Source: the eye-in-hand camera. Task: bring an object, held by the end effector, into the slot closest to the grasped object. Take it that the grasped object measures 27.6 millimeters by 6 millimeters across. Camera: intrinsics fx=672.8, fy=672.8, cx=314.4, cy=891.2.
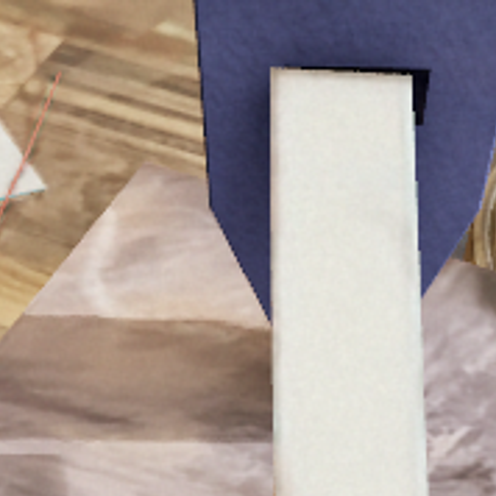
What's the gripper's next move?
Swing the object's back end 7 degrees to the right and 9 degrees nearer to the camera, pivoting on its leading end. Shift the object 2.9 mm to the right and 5.0 mm further from the camera. Then guide it straight in.
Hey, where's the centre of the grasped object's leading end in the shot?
(339, 91)
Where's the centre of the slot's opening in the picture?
(355, 96)
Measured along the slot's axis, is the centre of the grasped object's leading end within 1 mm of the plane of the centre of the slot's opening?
no
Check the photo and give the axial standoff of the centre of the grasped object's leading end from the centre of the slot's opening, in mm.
7.2
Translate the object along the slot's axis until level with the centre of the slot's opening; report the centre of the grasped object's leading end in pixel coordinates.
(336, 70)
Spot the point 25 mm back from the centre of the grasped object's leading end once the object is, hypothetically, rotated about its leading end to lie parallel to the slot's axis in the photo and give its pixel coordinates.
(353, 169)
